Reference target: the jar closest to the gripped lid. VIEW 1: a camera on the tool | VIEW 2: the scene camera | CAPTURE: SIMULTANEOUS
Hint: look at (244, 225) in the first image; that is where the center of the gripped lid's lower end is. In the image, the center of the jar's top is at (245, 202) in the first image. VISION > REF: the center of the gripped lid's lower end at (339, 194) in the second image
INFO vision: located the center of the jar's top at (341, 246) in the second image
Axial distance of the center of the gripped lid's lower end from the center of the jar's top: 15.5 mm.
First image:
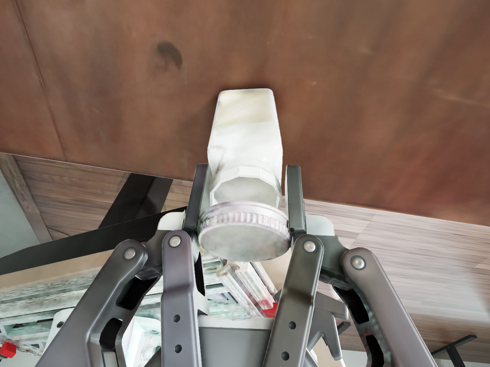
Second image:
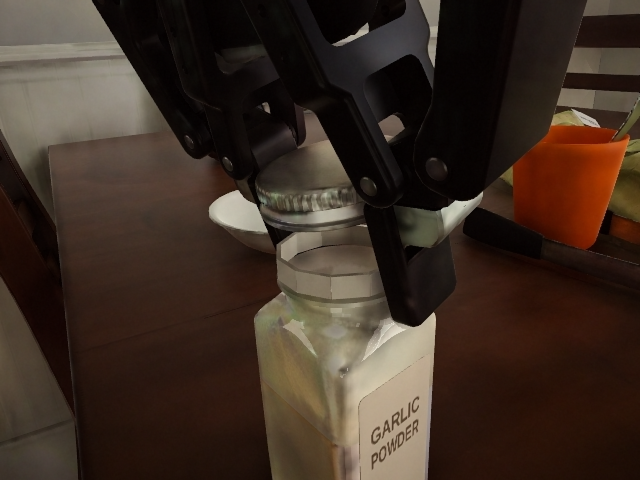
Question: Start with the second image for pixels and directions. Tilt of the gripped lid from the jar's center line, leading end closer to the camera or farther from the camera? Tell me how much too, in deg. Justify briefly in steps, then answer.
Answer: If it were straight, the gripped lid would be seen about 73° from end-on
It's seen about 68° from end-on
Its rear end leans 73 - 68 = 5° closer to the camera, so its leading end points farther from the camera
Final answer: Farther, 5°
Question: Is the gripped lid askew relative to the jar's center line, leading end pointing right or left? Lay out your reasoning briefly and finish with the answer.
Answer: Leading end at (339, 194)
10 mm back along its center line: (332, 160)
If it were straight, that would be at (338, 158)
The difference has a component of 6.1 px left
At about 3.75 px/mm, that's 6.1 / 3.75 = 1.6 mm
Its rear end leans asin(1.6 / 10) = 9° that way, so its leading end points right
Final answer: Right
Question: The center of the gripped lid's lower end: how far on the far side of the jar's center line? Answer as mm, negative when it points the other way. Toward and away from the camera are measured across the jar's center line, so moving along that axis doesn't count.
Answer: 0.0
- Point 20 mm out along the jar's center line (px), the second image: (339, 178)
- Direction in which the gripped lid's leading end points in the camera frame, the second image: [0.21, 0.86, 0.46]
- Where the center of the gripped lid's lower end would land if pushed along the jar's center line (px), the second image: (341, 246)
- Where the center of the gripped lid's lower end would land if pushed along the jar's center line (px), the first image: (245, 202)
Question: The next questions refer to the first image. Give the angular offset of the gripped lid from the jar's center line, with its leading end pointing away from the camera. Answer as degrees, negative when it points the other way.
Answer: -11
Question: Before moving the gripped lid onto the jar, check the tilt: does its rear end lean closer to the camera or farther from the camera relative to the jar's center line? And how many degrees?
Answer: Farther, 11°
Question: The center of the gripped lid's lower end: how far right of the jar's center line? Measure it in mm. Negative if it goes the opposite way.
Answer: -0.1
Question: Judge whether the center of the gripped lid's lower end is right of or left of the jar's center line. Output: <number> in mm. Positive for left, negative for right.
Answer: 0.1
